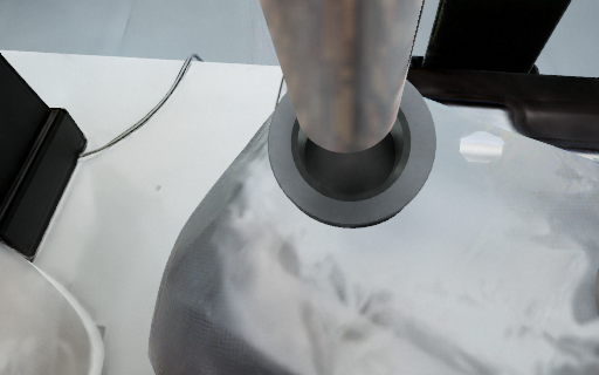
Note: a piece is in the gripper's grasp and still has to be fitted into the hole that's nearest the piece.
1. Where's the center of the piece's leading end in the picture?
(346, 105)

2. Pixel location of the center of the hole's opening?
(349, 141)

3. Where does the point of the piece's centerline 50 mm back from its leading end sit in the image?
(344, 47)

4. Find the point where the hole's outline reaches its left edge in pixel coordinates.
(296, 142)

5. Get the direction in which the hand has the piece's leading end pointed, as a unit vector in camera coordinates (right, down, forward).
[0.13, 0.25, 0.96]

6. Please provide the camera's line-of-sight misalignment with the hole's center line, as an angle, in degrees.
12°

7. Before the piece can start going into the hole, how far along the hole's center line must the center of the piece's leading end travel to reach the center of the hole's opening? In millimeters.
Can't tell exactly when looking along the axis: roughly 0 to 22 mm. A look from the side would help.

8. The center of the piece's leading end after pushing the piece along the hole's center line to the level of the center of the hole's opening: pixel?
(346, 109)

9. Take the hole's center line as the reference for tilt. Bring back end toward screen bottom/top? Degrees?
Toward screen bottom, 9°

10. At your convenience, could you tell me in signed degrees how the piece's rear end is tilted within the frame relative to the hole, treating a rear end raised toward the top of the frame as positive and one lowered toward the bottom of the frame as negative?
+9°

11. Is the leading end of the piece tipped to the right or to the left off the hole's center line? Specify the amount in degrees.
Right, 1°

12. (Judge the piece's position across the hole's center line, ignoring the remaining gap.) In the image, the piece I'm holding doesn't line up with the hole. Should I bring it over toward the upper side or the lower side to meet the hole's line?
lower
